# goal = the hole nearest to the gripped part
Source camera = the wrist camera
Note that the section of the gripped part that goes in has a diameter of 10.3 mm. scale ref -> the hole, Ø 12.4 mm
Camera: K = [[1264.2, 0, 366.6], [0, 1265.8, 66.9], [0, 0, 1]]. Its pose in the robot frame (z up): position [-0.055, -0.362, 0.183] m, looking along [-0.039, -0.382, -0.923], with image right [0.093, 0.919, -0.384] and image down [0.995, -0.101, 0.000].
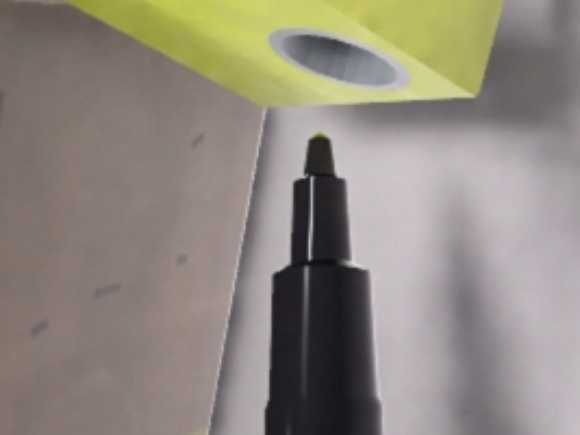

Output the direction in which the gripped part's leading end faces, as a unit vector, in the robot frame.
[-0.95, -0.06, -0.29]

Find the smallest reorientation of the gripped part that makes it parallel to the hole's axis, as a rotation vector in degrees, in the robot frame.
[5, -7, -15]

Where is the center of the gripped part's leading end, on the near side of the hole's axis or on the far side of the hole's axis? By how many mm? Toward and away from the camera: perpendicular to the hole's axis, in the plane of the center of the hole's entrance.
4 mm to the far side

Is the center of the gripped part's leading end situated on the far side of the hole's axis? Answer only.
yes

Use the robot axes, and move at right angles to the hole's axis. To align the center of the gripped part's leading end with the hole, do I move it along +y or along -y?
+y

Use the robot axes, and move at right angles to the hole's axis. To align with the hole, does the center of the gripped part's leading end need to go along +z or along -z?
+z

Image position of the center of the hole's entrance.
[339, 61]

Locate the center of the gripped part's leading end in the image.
[319, 131]

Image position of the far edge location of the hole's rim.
[333, 78]

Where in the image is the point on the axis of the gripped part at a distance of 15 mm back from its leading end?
[321, 274]

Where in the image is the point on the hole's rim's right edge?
[397, 79]

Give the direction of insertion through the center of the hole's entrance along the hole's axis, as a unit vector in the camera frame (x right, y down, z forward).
[0.27, -0.91, 0.32]

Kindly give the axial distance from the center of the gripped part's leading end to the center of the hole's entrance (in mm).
7

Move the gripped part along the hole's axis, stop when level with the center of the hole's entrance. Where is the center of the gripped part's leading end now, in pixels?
[337, 73]
